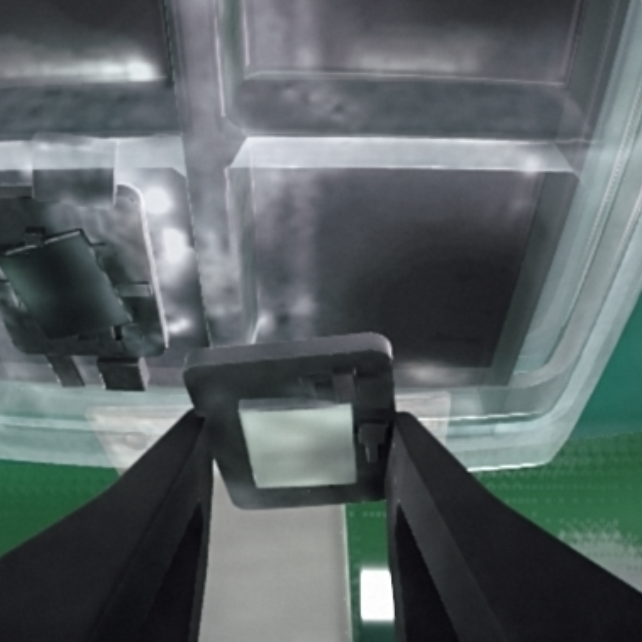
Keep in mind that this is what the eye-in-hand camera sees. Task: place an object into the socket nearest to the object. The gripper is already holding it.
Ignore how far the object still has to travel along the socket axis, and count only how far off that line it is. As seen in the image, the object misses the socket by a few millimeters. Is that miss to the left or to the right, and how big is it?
To the left, 14.6 mm

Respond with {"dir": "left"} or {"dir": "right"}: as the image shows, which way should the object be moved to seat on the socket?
{"dir": "right"}

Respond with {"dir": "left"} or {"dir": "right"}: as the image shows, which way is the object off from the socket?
{"dir": "left"}

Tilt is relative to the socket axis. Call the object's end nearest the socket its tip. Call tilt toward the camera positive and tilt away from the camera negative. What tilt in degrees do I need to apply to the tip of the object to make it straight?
+6°

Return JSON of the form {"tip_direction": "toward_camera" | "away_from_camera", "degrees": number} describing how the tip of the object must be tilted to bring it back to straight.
{"tip_direction": "toward_camera", "degrees": 6}

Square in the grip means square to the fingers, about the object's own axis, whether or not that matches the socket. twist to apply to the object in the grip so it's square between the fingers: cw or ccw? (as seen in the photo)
cw

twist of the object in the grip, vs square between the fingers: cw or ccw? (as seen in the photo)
ccw

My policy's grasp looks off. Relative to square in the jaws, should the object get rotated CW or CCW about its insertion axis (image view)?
CW

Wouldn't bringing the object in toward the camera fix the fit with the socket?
Yes

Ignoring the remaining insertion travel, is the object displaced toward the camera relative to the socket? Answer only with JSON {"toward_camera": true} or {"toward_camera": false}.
{"toward_camera": false}

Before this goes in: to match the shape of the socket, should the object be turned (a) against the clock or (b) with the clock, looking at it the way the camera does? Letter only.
b

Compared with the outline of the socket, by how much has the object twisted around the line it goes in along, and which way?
Anticlockwise, 9°.
